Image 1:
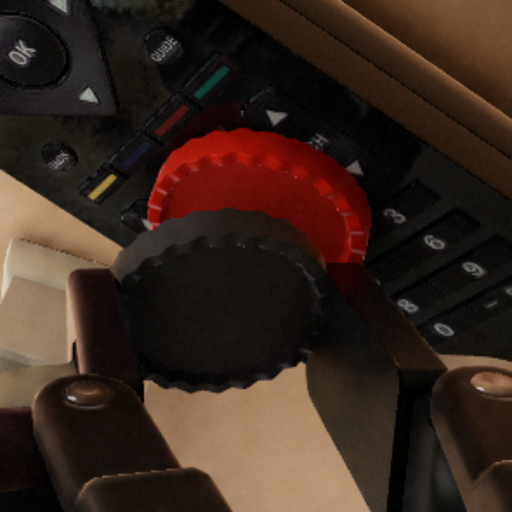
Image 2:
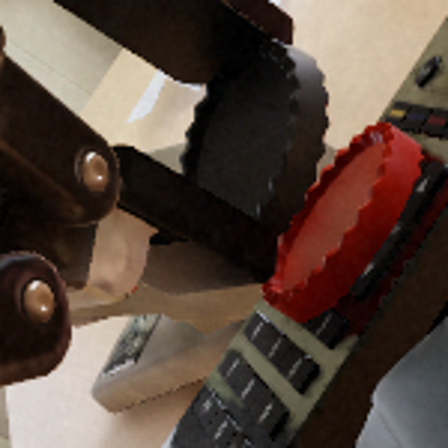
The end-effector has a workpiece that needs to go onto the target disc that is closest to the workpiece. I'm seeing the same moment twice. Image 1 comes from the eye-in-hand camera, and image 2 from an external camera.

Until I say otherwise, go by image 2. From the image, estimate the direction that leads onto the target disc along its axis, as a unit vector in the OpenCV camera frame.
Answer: [0.81, 0.54, 0.25]
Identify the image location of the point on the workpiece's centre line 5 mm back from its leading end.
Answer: (240, 144)
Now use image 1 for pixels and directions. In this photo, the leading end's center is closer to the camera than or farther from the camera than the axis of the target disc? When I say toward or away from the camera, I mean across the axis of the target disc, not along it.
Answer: farther
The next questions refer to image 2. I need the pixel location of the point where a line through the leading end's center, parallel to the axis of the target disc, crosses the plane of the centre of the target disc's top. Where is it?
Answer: (328, 194)
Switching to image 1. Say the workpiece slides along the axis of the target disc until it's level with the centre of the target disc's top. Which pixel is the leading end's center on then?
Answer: (228, 234)
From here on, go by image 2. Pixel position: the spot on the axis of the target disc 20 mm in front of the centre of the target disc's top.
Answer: (215, 137)
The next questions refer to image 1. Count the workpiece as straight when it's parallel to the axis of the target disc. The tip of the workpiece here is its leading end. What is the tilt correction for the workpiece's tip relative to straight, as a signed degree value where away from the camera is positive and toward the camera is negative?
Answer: -9°
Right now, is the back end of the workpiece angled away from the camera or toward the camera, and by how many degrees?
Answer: Toward the camera, 9 degrees
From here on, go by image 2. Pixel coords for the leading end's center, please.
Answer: (267, 154)
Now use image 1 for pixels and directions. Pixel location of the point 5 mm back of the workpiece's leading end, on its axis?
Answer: (217, 313)
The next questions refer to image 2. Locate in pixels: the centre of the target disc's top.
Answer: (323, 210)
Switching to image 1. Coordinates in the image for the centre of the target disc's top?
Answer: (252, 234)
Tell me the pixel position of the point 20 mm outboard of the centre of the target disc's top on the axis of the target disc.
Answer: (223, 336)
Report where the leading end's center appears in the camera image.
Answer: (211, 289)
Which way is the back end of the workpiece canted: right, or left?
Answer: It's canted right.
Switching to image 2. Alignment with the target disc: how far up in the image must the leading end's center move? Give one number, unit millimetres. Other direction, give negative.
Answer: -2.4
